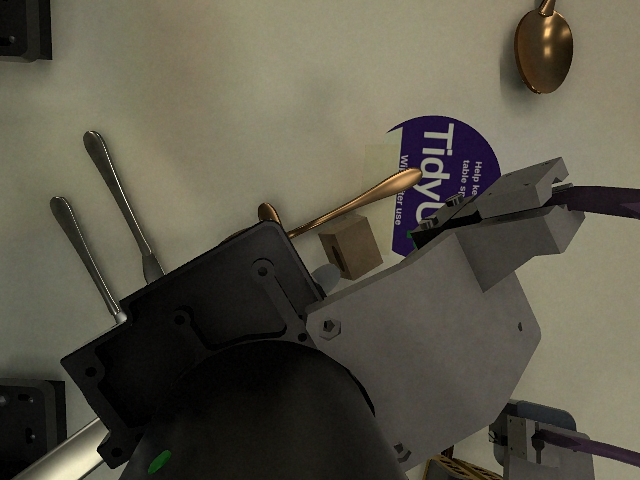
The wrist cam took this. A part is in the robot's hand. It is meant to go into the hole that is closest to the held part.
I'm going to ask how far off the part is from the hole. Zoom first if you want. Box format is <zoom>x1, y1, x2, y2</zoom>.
<zoom>290, 210, 390, 310</zoom>
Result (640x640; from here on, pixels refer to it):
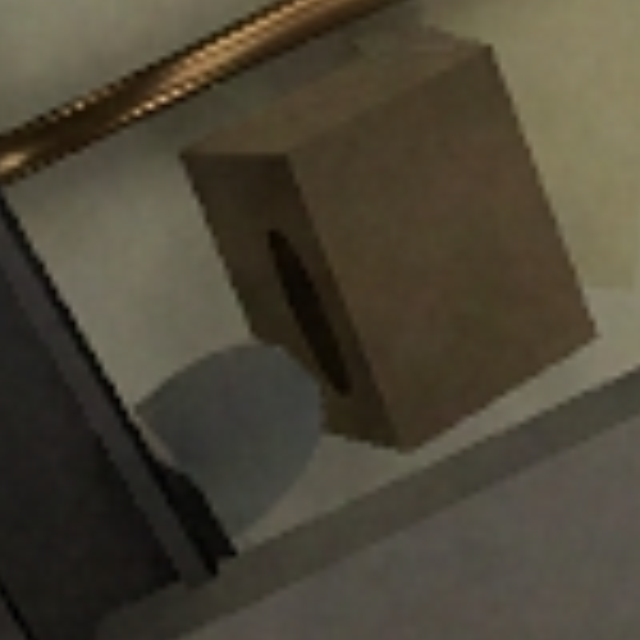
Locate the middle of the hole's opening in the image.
(309, 313)
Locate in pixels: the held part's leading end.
(306, 380)
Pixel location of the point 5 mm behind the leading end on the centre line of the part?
(269, 407)
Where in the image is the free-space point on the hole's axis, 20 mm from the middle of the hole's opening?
(154, 400)
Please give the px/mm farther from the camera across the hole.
3.9
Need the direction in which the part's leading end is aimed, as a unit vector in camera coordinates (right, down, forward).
[0.75, -0.49, 0.45]
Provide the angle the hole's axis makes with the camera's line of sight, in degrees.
65 degrees
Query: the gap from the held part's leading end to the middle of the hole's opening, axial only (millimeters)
9.5 mm
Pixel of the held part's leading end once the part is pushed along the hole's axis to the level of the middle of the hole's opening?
(381, 337)
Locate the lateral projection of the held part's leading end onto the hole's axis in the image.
(237, 353)
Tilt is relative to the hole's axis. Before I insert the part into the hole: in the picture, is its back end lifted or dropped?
Dropped
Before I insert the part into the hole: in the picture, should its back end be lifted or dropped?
Lifted
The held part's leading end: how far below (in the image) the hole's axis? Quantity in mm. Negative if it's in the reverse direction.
+5.9
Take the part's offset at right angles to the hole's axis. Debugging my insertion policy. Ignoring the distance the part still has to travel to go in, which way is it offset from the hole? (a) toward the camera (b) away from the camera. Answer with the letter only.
a
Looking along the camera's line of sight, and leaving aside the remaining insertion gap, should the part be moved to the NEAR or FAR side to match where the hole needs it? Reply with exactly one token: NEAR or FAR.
FAR
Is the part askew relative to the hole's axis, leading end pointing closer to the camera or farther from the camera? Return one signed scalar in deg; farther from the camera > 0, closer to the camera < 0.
+3
